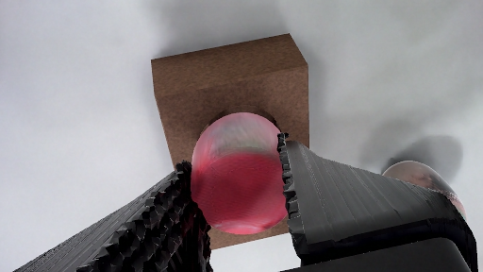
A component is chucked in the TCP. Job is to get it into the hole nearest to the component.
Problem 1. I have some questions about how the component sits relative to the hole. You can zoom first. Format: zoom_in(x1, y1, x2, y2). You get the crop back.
zoom_in(100, 0, 330, 230)
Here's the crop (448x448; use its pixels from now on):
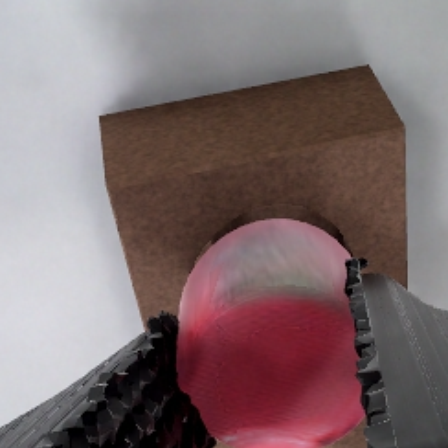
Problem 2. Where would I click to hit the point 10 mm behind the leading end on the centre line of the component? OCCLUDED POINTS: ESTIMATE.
(278, 360)
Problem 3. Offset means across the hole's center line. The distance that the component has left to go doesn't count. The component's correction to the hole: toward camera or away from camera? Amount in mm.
Away from camera, 9.4 mm.
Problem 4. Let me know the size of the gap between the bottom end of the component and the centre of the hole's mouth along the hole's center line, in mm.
14.3 mm
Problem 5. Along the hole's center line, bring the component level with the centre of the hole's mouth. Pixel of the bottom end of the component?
(256, 252)
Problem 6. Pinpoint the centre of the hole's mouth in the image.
(271, 293)
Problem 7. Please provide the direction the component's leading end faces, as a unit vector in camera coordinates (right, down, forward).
[-0.07, -0.65, 0.75]
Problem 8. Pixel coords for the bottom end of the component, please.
(273, 311)
